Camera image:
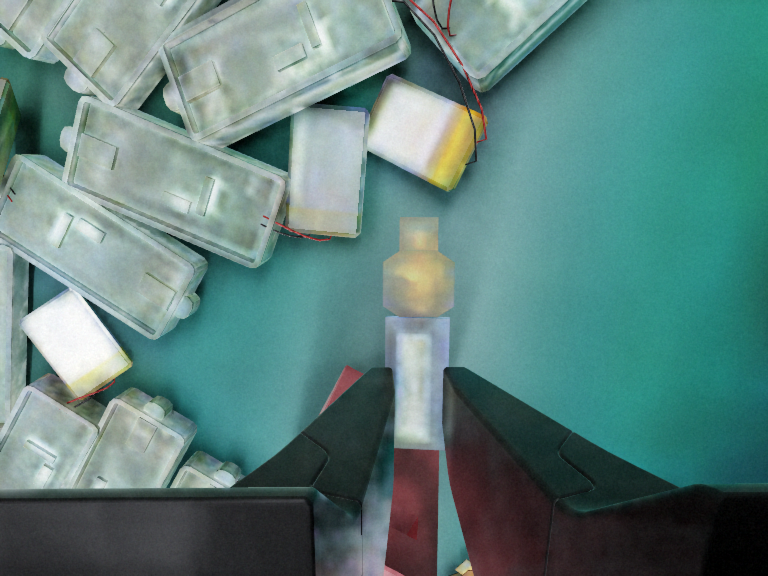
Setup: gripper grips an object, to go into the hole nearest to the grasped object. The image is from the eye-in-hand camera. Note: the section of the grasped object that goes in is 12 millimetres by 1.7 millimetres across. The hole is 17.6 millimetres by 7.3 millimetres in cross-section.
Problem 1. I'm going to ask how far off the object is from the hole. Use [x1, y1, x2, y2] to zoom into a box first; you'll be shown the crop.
[240, 176, 640, 576]
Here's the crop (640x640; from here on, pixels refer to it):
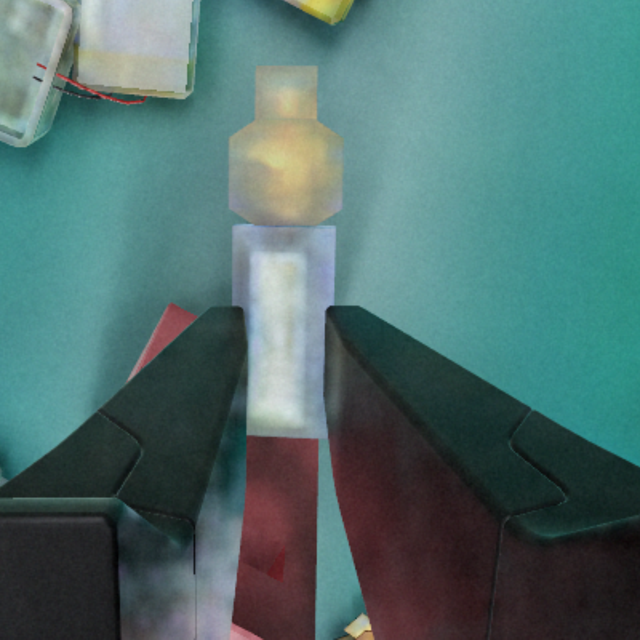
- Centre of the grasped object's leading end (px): (281, 434)
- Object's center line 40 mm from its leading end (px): (284, 101)
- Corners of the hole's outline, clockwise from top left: (164, 481), (285, 546), (282, 583), (153, 514)
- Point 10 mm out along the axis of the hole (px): (259, 468)
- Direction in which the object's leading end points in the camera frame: [0.00, 0.99, 0.14]
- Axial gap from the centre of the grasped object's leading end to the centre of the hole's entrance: 15 mm
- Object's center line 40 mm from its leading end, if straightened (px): (454, 147)
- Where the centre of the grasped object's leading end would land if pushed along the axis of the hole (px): (223, 531)
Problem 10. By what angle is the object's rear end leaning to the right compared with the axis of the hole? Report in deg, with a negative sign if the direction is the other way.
-28.3
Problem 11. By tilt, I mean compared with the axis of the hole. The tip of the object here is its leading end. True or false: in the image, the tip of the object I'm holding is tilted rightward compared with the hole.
True
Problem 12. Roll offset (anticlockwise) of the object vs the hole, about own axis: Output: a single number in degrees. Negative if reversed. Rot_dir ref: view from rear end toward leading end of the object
-1.1
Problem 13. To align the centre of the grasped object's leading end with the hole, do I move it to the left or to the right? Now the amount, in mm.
0 mm
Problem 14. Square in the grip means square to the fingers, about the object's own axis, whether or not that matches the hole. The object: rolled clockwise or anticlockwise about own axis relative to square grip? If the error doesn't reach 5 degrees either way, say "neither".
Clockwise
